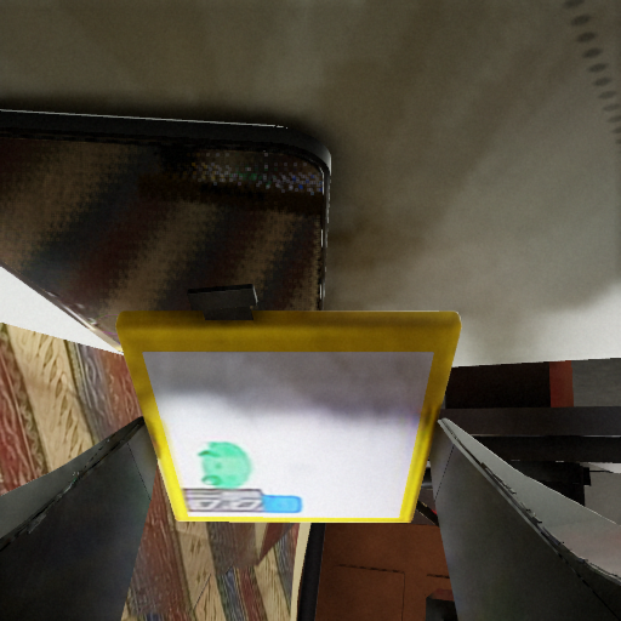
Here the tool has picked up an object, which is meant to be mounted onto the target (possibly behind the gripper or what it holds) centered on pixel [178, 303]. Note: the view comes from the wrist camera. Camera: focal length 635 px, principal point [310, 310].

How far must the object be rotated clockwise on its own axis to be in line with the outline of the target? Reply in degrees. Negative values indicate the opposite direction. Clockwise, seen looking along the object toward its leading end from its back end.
1
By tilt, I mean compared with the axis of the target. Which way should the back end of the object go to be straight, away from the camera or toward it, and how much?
Away from the camera, 28 degrees.
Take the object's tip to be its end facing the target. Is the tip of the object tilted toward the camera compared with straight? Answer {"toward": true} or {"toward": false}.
{"toward": false}
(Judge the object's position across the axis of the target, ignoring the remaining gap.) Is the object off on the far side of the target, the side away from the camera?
No
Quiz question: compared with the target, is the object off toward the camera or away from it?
Toward it
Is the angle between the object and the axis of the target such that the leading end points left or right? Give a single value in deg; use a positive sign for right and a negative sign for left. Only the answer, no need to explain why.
1
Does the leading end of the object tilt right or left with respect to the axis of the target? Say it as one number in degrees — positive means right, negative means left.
1
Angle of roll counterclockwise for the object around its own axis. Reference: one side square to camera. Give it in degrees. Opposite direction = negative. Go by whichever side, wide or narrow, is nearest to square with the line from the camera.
2
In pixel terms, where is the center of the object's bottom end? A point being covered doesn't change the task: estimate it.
[291, 427]
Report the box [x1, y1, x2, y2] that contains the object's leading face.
[114, 305, 460, 509]
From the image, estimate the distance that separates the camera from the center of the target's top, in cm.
16.0 cm
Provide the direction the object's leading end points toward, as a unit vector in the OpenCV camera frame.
[0.01, -0.72, 0.70]
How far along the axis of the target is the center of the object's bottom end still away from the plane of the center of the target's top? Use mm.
28.4 mm
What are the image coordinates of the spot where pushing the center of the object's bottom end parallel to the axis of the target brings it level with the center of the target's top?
[299, 310]
